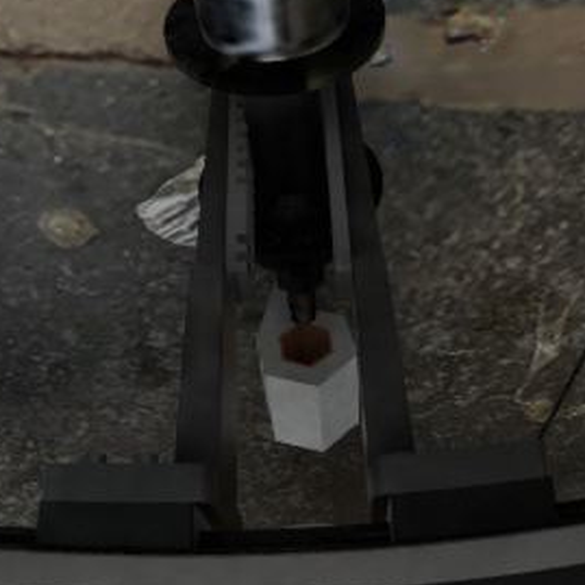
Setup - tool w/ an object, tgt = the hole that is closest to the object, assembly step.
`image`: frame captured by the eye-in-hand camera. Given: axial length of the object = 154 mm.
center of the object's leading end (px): (303, 316)
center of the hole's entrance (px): (305, 344)
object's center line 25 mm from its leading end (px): (298, 262)
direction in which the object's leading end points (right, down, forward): [0.08, 0.71, 0.70]
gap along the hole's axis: 7 mm
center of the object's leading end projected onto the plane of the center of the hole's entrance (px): (304, 330)
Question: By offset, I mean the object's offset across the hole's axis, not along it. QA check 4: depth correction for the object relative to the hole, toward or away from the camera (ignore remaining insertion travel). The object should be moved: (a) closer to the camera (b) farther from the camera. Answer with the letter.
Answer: a
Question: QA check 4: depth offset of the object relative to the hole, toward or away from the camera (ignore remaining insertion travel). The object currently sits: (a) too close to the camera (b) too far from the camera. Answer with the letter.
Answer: b
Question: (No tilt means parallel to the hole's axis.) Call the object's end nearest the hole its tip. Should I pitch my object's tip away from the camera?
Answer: No.
